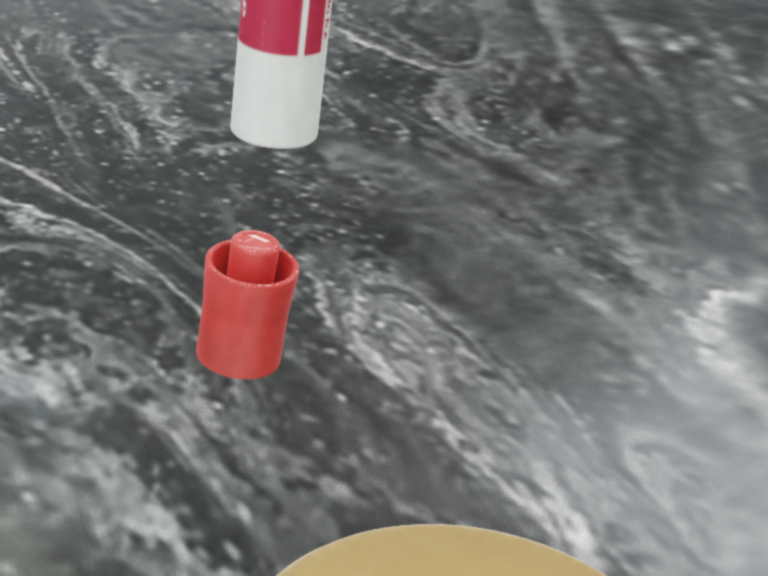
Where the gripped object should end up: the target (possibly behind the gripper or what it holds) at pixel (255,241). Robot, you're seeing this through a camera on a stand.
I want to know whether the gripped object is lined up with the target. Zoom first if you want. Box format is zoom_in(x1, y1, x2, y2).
zoom_in(120, 0, 490, 370)
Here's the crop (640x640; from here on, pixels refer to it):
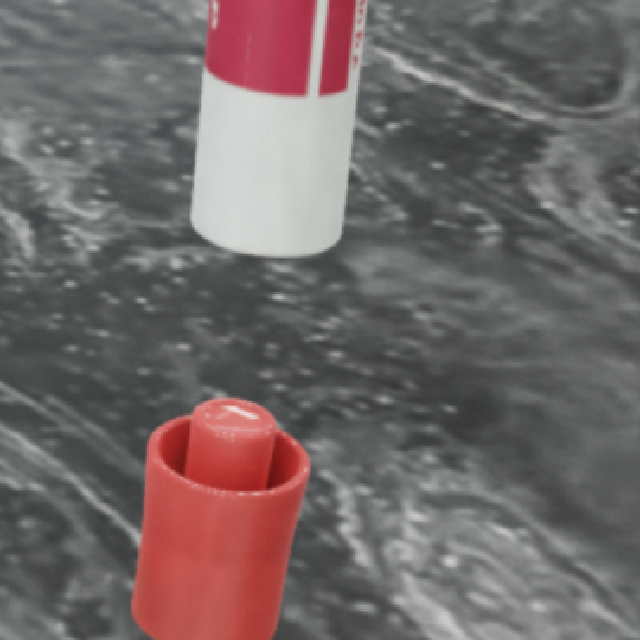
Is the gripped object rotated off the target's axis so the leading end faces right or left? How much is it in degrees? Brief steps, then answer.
Leading end at (265, 230)
20 mm back along its center line: (282, 61)
If it were straight, that would be at (291, 69)
The difference has a component of 9.7 px left
At about 9.14 px/mm, that's 9.7 / 9.14 = 1.1 mm
Its tail end leans asin(1.1 / 20) = 3° that way, so its leading end points right
So: Right, 3 deg
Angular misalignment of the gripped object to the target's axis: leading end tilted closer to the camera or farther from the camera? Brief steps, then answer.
If it were straight, the gripped object would be seen about 63° from end-on
It's seen about 69° from end-on
Its tail end leans 69 - 63 = 6° farther from the camera, so its leading end points closer to the camera
So: Closer
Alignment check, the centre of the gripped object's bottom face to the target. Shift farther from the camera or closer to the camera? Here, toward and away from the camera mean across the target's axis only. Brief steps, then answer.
Leading end at (265, 230), target at (235, 417)
Gap along the axis ≈ 22.1 mm
Pushed straight on, it lands at (239, 402)
Its miss has a component of 15.4 px farther from the camera
Scale that way ≈ 4.3 px/mm
Offset = 15.4 / 4.3 = 3.6 mm
So: Closer
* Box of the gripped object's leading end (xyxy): [190, 202, 341, 259]
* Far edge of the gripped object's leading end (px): (270, 204)
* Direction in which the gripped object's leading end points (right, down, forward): [-0.11, 0.90, 0.41]
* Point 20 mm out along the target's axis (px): (259, 262)
